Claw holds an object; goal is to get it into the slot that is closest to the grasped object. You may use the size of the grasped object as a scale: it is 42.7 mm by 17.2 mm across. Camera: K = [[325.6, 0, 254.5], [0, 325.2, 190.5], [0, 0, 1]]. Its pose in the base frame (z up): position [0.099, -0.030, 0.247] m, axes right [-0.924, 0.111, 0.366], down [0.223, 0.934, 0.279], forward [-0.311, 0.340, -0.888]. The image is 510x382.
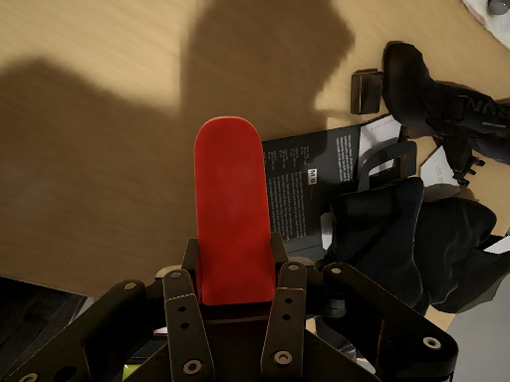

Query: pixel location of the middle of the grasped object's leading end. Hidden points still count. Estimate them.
(238, 294)
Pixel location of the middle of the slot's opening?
(239, 304)
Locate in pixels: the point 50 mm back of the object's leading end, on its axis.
(233, 219)
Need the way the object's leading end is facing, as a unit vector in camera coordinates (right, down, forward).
[0.04, 0.95, 0.32]
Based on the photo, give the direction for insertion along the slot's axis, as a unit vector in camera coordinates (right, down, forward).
[0.03, 0.95, 0.31]
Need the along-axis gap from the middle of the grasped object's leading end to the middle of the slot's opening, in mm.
5 mm
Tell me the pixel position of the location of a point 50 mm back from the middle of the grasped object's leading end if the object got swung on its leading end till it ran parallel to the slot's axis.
(234, 219)
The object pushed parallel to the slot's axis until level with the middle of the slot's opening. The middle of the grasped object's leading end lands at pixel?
(238, 301)
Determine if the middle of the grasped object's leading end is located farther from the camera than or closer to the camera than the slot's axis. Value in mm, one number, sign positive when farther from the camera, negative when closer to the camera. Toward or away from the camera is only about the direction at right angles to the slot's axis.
+3
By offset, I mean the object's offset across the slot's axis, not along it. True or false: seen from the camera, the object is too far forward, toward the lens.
False
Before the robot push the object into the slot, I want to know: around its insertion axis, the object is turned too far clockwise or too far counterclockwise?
Too far clockwise
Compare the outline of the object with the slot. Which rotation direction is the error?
Clockwise
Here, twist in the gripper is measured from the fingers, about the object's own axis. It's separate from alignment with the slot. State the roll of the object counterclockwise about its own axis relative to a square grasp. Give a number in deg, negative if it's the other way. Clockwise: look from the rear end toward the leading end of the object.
-0.9
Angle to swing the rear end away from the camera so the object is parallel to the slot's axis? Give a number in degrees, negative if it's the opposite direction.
+0.5
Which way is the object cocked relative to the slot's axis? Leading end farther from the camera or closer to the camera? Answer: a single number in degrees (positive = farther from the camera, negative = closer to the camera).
+0.5
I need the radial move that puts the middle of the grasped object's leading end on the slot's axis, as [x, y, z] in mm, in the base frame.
[0.7, -0.1, 3.0]
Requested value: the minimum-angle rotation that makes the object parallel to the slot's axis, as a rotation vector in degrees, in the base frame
[0, 0, 0]
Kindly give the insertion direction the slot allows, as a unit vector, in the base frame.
[0.09, 1.00, 0.00]
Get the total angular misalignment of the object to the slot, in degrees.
0.6 degrees
